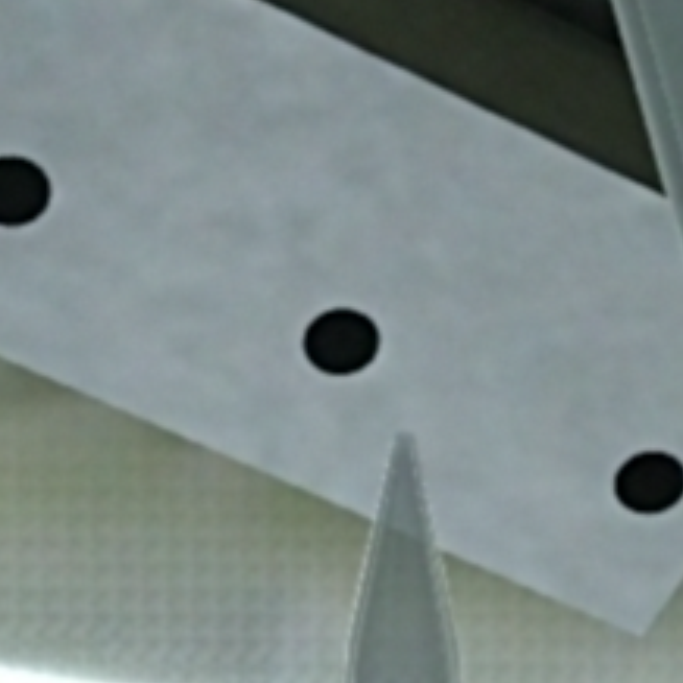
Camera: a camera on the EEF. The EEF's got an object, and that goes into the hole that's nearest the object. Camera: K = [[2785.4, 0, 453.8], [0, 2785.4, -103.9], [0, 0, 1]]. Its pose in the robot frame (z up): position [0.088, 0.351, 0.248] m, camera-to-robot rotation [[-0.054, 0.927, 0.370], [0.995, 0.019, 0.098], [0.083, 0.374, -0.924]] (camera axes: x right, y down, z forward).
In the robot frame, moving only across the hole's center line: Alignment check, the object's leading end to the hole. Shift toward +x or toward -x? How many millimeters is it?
6.2 mm +x

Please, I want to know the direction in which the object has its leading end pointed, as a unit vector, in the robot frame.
[0.14, 0.08, -0.99]

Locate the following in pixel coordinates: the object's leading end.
(404,442)

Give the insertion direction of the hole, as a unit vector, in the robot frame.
[0.00, 0.00, -1.00]

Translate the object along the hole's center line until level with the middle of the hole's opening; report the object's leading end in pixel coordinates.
(385,282)

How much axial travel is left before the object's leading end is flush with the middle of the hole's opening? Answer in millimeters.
25.9 mm

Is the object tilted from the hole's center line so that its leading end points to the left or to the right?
right

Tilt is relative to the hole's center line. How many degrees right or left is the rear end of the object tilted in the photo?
3° left.

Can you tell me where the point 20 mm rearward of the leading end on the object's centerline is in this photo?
(402,558)

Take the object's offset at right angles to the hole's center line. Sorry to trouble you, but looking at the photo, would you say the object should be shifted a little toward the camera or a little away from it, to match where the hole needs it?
away

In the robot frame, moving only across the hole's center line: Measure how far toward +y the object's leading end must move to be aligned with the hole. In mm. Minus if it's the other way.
-3.7

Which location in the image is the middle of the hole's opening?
(341,342)

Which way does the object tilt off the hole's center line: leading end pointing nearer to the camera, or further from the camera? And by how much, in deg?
9 degrees further

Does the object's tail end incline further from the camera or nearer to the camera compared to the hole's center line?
nearer

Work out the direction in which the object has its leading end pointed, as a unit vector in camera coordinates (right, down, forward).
[-0.01, -0.24, 0.97]
